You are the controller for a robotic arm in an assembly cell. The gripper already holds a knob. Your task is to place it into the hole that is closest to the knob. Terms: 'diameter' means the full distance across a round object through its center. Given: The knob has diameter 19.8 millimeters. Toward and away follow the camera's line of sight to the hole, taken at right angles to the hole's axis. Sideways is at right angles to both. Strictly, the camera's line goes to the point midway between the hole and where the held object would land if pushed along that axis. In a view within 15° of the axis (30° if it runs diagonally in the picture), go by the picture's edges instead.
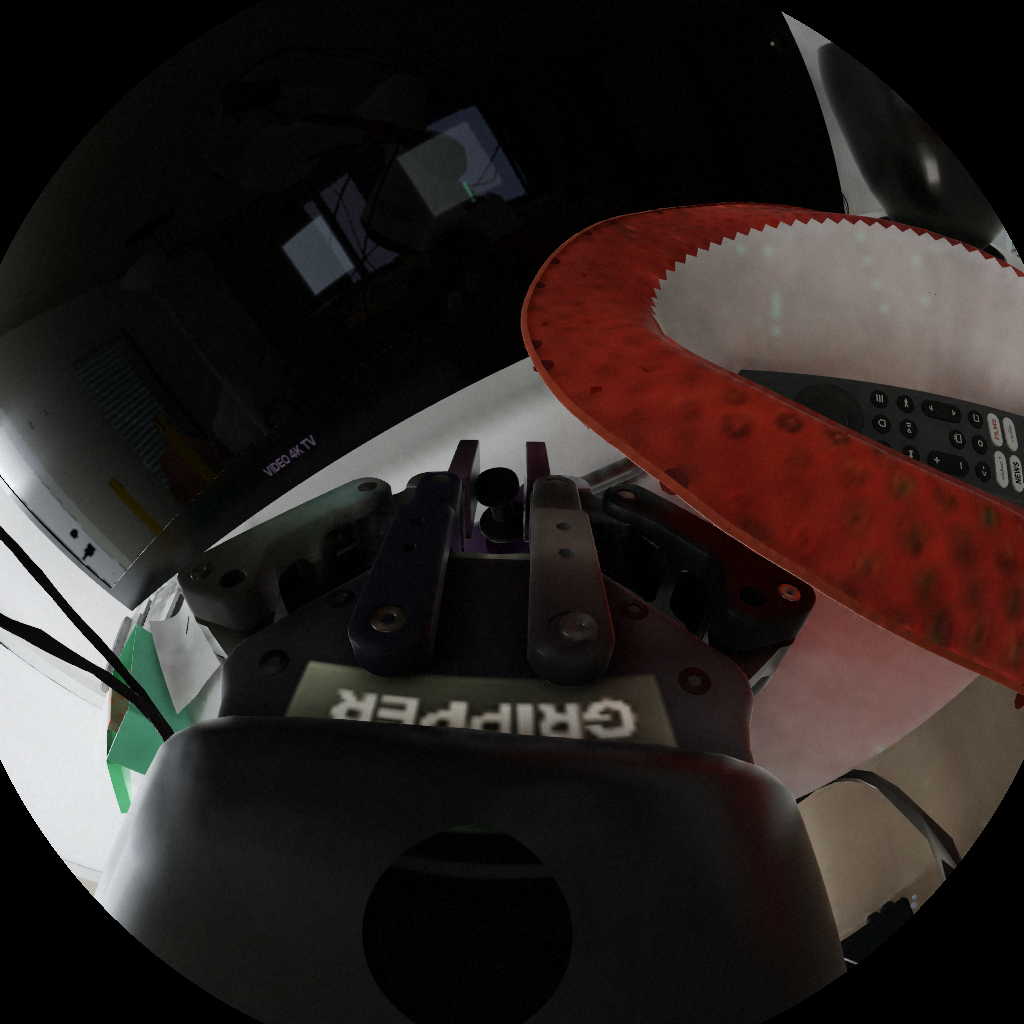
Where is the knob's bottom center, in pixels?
(506, 523)
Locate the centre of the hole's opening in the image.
(510, 534)
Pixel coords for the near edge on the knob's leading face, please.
(518, 540)
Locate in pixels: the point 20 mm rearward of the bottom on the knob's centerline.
(496, 485)
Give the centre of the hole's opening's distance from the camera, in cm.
15.2 cm
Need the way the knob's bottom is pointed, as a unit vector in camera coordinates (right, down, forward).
[0.17, 0.69, 0.70]
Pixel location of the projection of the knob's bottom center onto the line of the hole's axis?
(505, 527)
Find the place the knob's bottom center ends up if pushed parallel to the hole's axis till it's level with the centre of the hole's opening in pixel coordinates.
(511, 530)
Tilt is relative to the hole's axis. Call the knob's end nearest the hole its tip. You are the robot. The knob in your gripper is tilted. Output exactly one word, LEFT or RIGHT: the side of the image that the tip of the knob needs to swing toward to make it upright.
RIGHT
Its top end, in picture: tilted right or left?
right
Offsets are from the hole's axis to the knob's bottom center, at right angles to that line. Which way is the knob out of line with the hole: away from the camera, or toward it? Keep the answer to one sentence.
It is out of line away from the camera.
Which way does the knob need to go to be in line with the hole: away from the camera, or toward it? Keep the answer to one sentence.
It needs to go toward the camera.
